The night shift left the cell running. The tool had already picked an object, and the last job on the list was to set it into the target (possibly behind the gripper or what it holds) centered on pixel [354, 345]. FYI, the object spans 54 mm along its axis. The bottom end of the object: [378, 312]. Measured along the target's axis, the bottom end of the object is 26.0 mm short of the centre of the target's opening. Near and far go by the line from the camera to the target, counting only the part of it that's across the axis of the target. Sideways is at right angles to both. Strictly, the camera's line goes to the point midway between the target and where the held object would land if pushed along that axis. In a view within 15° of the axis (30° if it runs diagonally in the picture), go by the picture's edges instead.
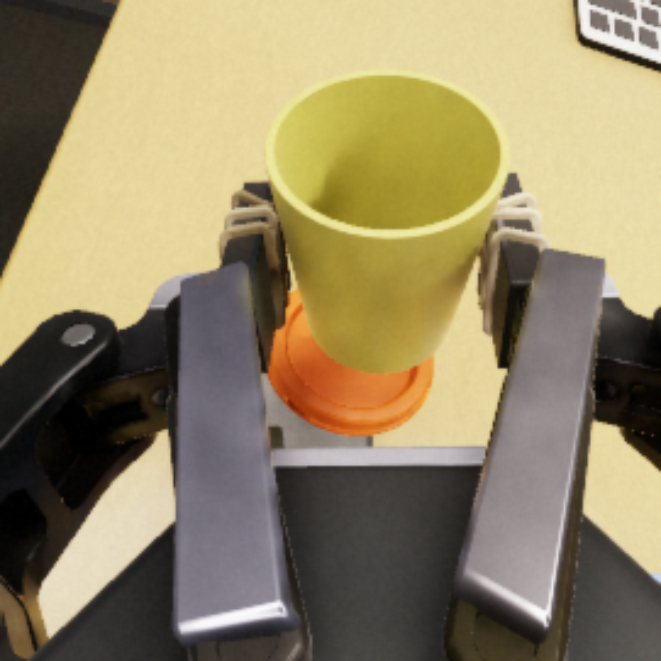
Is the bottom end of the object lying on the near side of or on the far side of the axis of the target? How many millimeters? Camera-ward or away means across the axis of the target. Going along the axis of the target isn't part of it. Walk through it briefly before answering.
Lower end at [378, 312], target at [354, 345]
Gap along the axis ≈ 26.0 mm
Pushed straight in, it lands at [353, 362]
Its miss has a component of 16.5 px to the near side
Scale that way ≈ 2.91 px/mm
Offset = 16.5 / 2.91 = 5.7 mm
Final answer: 5.7 mm to the near side
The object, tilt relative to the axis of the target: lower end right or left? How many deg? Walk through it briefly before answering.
Lower end at [378, 312]
50 mm back along its center line: [386, 160]
If it were straight, that would be at [451, 169]
The difference has a component of 62.3 px left
At about 5.28 px/mm, that's 62.3 / 5.28 = 11.8 mm
Its back end leans asin(11.8 / 50) = 14° that way, so its lower end points right
Final answer: 14° right
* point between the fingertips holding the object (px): [385, 213]
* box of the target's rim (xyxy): [287, 288, 418, 407]
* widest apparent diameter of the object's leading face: 144 px
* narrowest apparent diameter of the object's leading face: 118 px
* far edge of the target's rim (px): [378, 297]
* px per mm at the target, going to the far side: 2.9
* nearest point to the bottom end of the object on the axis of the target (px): [379, 293]
